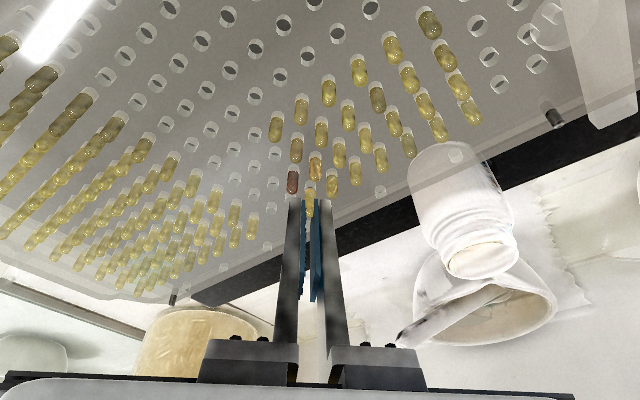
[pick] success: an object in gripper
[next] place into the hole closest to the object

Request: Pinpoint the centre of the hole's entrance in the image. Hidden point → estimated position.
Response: (310, 190)
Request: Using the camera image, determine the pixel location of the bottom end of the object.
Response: (310, 189)
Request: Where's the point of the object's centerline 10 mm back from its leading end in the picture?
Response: (309, 202)
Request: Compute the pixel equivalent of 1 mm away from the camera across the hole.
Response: 1.2
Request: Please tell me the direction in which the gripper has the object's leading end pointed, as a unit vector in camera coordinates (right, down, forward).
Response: [0.00, -0.72, 0.70]
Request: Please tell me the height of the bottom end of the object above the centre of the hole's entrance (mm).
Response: 4.7
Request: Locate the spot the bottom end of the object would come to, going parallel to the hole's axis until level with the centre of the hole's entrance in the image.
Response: (310, 184)
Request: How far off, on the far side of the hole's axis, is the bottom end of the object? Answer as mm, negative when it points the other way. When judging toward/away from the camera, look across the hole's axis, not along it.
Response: -5.1
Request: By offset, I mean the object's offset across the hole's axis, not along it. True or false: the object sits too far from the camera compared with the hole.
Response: False
